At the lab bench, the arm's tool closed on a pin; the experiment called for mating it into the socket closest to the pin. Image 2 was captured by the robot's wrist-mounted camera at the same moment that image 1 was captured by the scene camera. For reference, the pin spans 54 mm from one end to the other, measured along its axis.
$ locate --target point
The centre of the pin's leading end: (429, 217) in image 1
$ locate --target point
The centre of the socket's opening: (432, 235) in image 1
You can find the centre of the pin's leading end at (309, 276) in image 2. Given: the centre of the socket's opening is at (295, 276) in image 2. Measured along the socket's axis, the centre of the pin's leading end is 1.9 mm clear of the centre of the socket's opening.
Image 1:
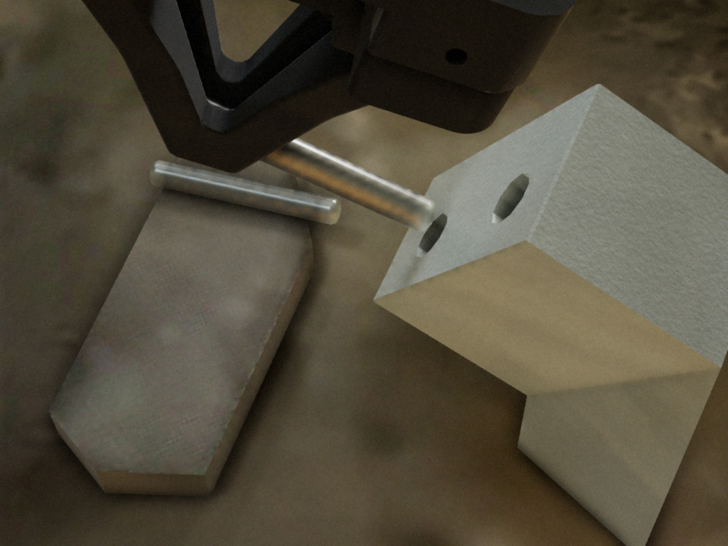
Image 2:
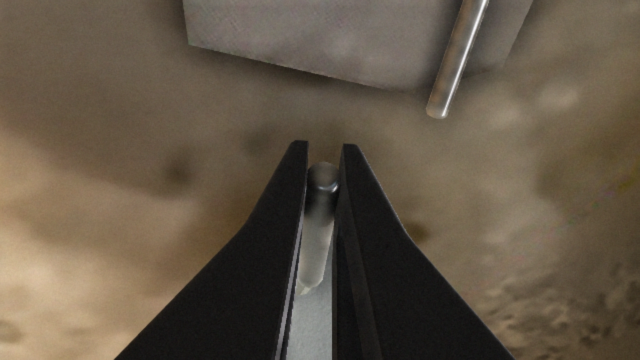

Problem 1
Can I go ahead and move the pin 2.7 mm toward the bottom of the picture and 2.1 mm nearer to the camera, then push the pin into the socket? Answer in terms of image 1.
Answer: No. Swing the pin's rear end 8 degrees toward the top of the picture and 6 degrees further from the camera, pivoting on its leading end. Then make that move, and slide it straight in.
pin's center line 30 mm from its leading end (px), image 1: (301, 159)
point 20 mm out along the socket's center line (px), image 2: (312, 249)
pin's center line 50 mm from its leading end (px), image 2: (322, 185)
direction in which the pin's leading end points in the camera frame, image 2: [-0.07, 0.50, 0.86]
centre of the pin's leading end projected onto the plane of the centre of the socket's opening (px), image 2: (307, 278)
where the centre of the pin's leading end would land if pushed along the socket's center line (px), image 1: (436, 222)
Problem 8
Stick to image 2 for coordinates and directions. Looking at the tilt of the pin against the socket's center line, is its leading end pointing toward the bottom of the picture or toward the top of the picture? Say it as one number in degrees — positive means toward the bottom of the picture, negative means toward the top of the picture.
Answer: 1
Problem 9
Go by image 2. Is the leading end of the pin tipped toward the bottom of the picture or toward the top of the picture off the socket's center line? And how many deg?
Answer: down, 1 degree
